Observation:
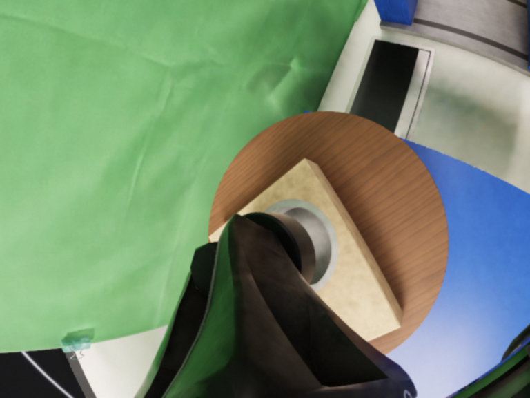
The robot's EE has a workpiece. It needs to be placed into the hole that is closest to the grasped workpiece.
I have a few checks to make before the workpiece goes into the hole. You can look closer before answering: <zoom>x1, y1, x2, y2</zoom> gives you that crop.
<zoom>180, 120, 400, 340</zoom>
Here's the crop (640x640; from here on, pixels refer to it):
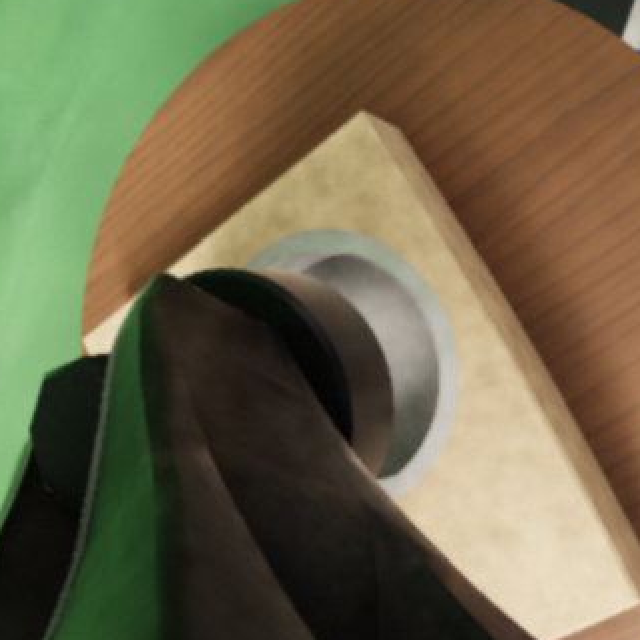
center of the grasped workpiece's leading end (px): (276, 399)
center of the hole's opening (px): (320, 374)
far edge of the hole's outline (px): (221, 396)
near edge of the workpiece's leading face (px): (393, 374)
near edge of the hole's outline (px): (436, 347)
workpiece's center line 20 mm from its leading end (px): (200, 417)
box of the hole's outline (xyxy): [219, 249, 439, 497]
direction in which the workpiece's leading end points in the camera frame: [0.56, 0.06, 0.82]
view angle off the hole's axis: 29 deg
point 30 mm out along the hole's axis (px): (216, 394)
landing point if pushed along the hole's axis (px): (309, 391)
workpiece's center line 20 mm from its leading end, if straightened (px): (200, 416)
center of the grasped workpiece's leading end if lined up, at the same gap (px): (287, 381)
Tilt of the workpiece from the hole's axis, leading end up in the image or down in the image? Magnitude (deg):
1 deg up
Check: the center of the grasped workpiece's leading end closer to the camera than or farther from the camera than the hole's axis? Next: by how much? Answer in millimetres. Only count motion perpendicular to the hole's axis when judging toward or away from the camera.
3 mm farther
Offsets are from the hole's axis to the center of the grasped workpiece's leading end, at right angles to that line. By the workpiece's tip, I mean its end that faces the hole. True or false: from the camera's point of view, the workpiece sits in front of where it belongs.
False
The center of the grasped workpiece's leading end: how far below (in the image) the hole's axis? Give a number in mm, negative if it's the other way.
3
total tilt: 1 deg
